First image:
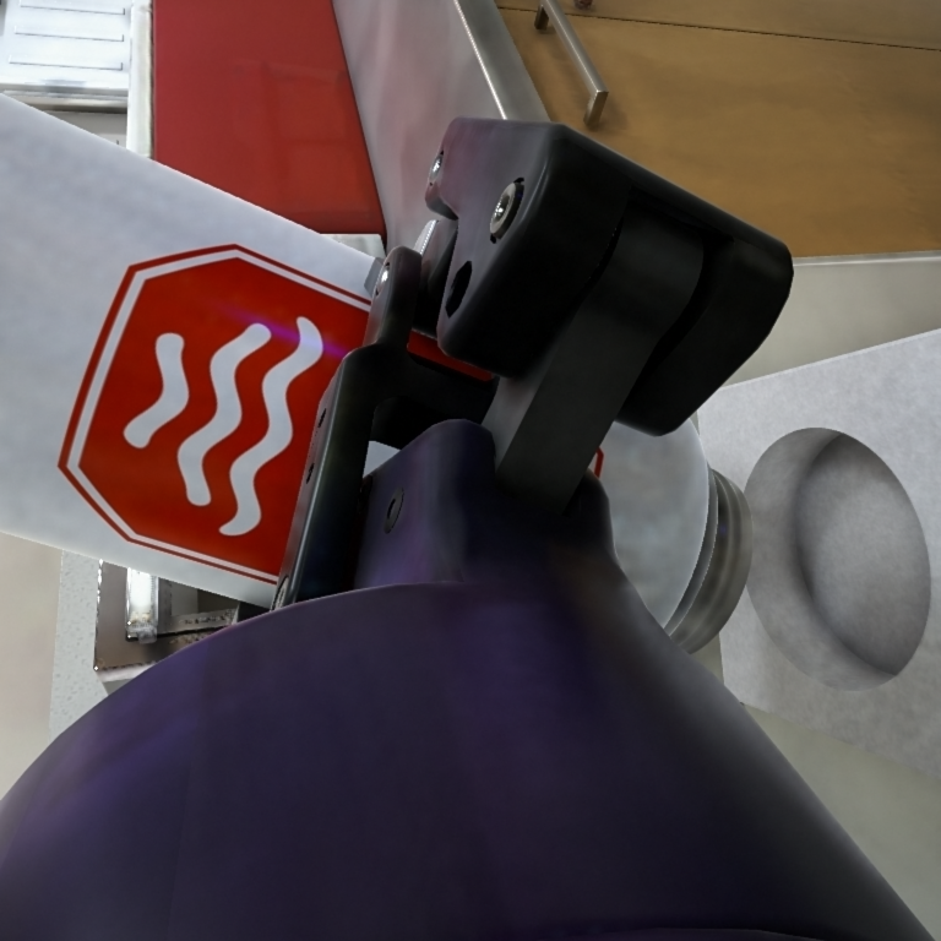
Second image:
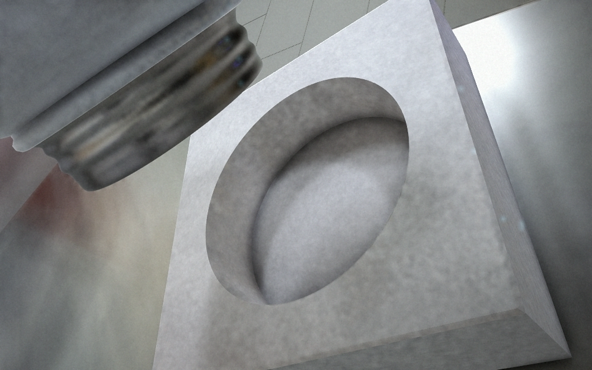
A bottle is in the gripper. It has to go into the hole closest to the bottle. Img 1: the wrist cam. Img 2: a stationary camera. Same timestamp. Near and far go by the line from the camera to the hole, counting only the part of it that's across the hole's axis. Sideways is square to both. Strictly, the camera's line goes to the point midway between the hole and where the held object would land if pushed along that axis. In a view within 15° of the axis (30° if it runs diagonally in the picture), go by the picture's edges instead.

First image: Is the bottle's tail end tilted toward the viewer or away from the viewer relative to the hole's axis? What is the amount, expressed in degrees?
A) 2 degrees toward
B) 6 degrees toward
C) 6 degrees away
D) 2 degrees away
B
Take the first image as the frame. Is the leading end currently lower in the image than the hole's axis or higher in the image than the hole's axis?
Higher
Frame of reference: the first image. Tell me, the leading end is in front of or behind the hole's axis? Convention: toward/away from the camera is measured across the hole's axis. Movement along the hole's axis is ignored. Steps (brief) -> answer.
The first image: leading end at (686,565), hole at (818,557)
The second image: leading end at (175,123), hole at (293,180)
Let g be the gap along the axis, d the offset away from the first image's camera, and s the offset downward in the first image
s ≈ -2.7 mm
In the first image it looks 36.0 mm out along the axis: 0.77 g + 0.64 d = 36.0
In the second image it looks 6.7 mm across the axis (down is positive): 0.85 d + 0.53 s = 6.7
Solving: g = 38.8 mm, d = 9.6 mm
Final answer: Behind
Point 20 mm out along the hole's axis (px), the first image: (761,564)
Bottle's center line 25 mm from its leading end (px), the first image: (615,539)
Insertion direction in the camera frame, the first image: [0.96, -0.08, 0.28]
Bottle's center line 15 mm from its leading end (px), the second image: (138,75)
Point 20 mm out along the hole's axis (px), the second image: (249,148)
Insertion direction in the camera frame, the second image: [0.61, 0.46, 0.65]
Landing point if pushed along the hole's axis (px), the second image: (269,188)
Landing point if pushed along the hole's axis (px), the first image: (795,551)
